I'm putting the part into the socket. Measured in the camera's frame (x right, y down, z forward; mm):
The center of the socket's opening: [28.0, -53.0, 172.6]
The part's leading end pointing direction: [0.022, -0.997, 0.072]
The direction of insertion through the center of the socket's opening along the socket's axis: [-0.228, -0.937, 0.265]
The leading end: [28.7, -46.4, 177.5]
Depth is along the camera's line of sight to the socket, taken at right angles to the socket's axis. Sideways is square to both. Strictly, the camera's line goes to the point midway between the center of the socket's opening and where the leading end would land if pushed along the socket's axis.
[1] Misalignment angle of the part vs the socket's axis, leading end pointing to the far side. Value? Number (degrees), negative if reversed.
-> -7
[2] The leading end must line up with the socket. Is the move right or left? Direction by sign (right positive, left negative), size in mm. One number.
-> 2
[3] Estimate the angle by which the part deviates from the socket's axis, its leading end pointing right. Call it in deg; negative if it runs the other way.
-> 17
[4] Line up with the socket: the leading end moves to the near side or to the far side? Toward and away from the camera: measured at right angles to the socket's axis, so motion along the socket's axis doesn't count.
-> near side
